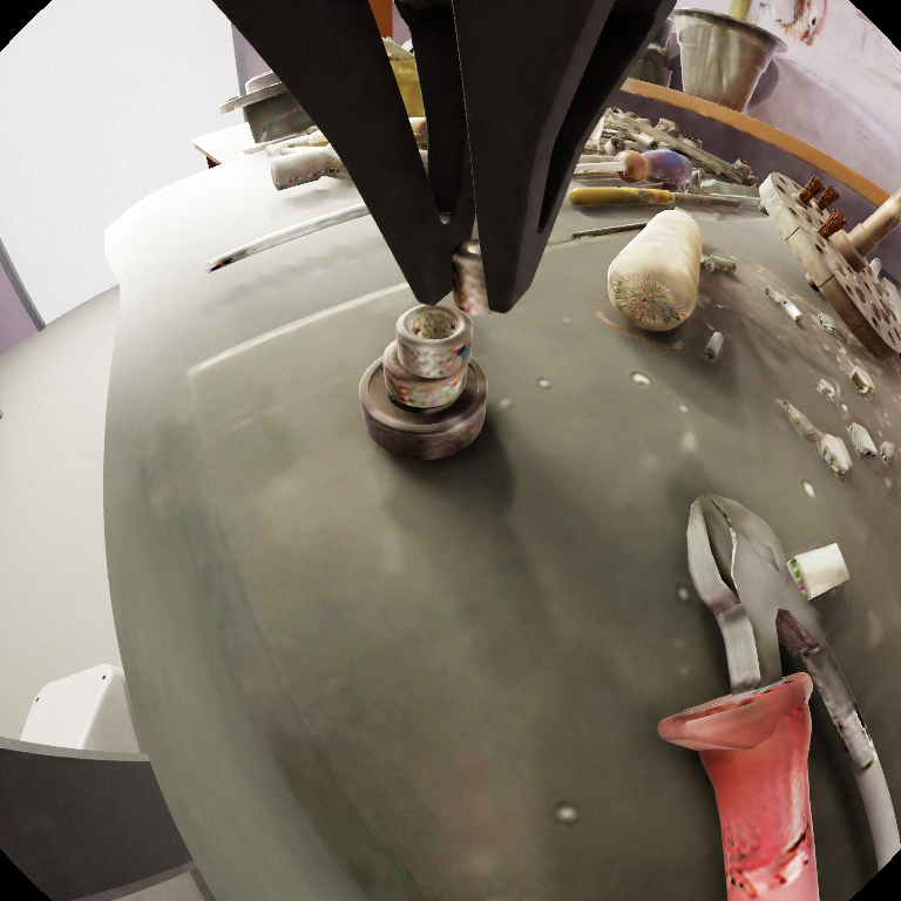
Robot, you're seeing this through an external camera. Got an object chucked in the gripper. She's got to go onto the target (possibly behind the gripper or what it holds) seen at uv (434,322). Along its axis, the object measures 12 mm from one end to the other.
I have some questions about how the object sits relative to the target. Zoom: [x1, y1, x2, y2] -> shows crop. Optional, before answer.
[360, 240, 600, 480]
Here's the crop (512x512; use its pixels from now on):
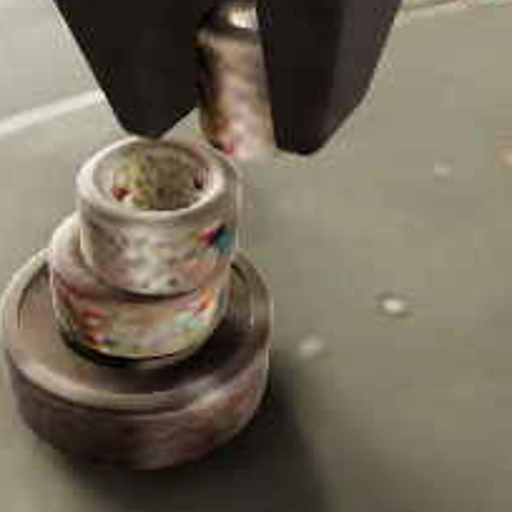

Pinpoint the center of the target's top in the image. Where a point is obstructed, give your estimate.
[158, 175]

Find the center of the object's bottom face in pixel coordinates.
[257, 132]

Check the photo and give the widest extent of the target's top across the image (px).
166 px

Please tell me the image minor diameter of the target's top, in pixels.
97 px

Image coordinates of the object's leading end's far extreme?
[256, 104]

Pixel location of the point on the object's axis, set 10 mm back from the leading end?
[257, 38]

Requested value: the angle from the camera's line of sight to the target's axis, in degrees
54.4°

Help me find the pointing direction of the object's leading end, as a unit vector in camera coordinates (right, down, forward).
[0.04, 0.63, 0.78]

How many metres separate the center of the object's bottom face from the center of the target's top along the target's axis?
0.004 m

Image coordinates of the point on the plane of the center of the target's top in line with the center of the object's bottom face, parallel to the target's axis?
[255, 164]

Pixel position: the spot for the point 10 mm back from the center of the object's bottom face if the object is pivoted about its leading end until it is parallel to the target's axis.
[264, 40]

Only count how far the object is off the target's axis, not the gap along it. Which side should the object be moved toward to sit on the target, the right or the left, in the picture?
left

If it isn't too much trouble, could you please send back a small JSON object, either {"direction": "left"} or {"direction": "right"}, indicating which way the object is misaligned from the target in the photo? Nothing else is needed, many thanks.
{"direction": "right"}

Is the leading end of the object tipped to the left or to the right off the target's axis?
Right

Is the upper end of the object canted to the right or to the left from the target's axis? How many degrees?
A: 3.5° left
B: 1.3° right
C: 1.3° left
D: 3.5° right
A

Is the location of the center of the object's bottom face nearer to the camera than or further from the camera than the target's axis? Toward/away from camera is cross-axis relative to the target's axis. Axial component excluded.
Further

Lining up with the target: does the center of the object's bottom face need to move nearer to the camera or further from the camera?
Nearer

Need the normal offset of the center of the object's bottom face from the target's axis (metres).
0.010 m
